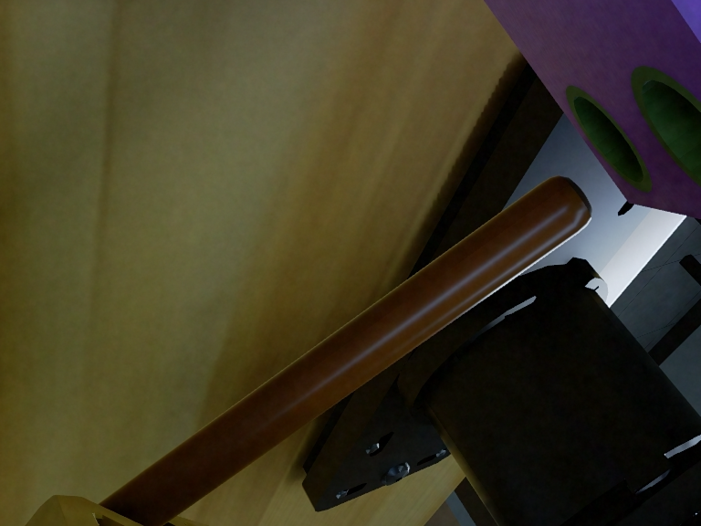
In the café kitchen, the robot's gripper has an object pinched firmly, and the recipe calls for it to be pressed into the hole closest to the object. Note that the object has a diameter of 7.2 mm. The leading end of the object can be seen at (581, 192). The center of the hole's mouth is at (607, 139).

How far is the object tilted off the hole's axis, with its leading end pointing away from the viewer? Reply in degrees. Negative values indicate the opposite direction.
0

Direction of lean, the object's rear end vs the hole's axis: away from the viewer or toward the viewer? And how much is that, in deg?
0°

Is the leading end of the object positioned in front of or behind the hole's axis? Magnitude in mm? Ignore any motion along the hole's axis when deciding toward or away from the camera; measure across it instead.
behind, 5.7 mm

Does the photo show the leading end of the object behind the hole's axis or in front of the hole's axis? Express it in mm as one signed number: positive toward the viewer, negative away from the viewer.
-5.7

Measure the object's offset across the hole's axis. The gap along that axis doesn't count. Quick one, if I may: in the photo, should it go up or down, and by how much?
Up, 3.0 mm

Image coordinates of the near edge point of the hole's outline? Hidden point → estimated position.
(618, 130)

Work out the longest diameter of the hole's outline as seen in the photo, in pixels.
107 px

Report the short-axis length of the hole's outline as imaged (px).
27 px

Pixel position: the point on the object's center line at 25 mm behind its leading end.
(407, 316)

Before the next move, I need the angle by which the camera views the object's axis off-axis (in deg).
80°

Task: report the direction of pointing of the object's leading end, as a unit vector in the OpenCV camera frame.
[0.80, -0.59, -0.11]

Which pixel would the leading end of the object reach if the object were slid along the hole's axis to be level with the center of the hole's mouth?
(614, 168)

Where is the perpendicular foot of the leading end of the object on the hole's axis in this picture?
(572, 165)
